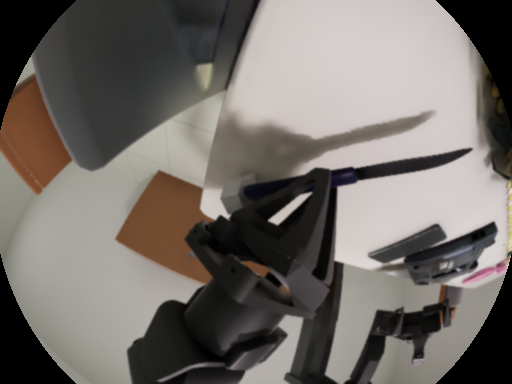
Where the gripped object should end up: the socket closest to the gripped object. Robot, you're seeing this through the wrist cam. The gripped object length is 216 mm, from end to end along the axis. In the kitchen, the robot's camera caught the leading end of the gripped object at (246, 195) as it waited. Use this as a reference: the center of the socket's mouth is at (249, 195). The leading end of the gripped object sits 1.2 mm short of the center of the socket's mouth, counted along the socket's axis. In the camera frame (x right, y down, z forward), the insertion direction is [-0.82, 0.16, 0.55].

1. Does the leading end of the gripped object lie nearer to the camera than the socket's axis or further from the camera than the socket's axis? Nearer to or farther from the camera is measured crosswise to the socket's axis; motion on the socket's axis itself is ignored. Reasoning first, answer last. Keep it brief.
Leading end at (246, 195), socket at (249, 195)
Gap along the axis ≈ 1.2 mm
Pushed straight in, it lands at (245, 195)
Its miss has a component of 4.0 px nearer to the camera
Scale that way ≈ 0.54 px/mm
Offset = 4.0 / 0.54 = 7.4 mm
=> Nearer
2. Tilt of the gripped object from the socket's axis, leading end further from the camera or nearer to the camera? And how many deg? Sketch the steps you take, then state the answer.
If it were straight, the gripped object would be seen about 54° from end-on
It's seen about 50° from end-on
Its tail end leans 54 - 50 = 4° nearer to the camera, so its leading end points further from the camera
=> 4° further
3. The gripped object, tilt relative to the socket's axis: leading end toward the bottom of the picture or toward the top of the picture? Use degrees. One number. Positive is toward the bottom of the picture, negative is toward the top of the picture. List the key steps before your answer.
Leading end at (246, 195)
50 mm back along its center line: (288, 187)
If it were straight, that would be at (290, 187)
The difference has a component of 0.0 px toward the bottom of the picture
At about 1.1 px/mm, that's 0.0 / 1.1 = 0.0 mm
Its tail end leans asin(0.0 / 50) = 0° that way
=> 0
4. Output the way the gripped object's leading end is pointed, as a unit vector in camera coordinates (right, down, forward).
[-0.78, 0.15, 0.60]
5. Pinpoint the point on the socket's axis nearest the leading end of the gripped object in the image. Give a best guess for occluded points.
(250, 195)
